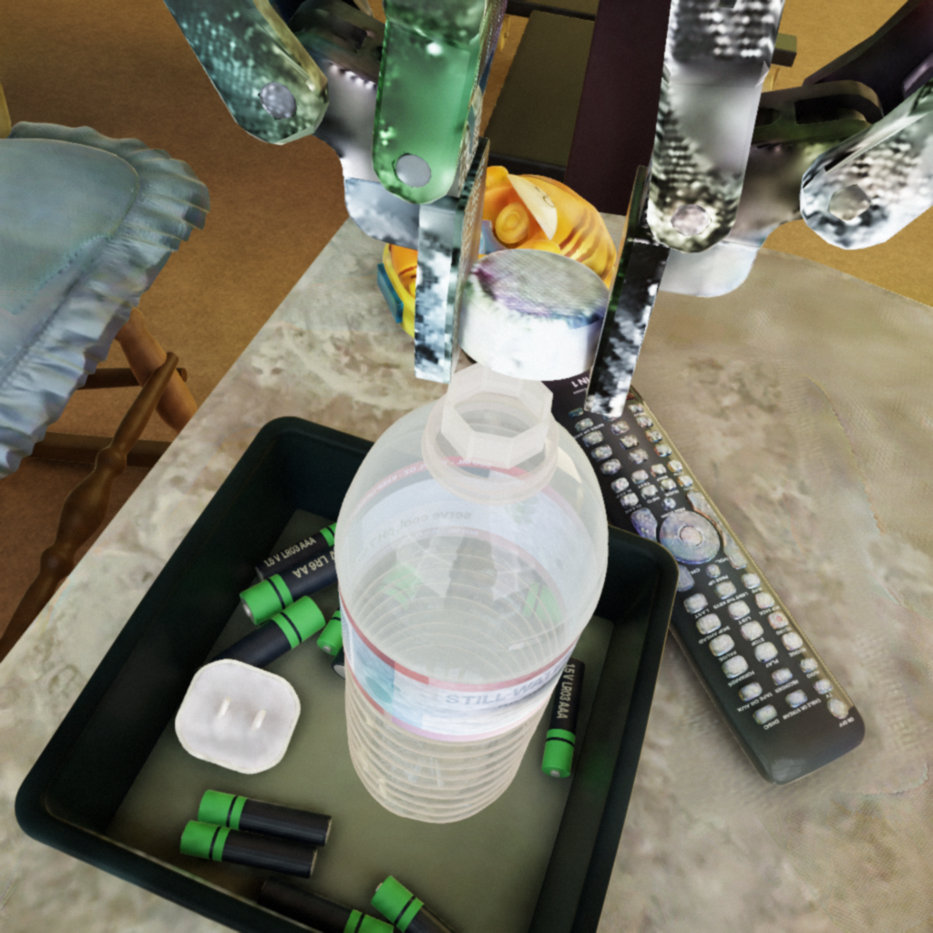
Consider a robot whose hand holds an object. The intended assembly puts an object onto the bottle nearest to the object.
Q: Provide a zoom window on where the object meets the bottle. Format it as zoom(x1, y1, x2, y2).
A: zoom(360, 270, 630, 540)
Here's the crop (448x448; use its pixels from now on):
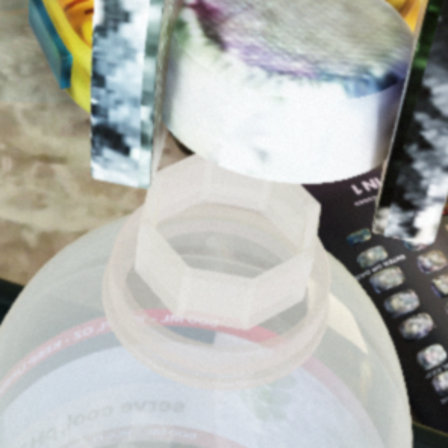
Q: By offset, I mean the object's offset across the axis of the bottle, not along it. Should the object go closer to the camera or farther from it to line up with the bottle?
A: Closer
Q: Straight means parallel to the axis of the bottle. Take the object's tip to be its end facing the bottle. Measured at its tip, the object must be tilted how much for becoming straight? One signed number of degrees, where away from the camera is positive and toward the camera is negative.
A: +11°
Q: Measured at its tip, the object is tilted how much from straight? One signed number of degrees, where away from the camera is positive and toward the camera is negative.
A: -11°
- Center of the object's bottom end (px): (279, 109)
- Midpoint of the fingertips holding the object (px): (274, 145)
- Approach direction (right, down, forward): [-0.09, 0.60, 0.80]
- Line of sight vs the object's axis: 57 deg
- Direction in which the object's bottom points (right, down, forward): [-0.11, 0.73, 0.67]
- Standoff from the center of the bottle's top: 15 mm
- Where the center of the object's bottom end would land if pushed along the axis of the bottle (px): (260, 200)
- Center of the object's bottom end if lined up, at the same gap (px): (248, 125)
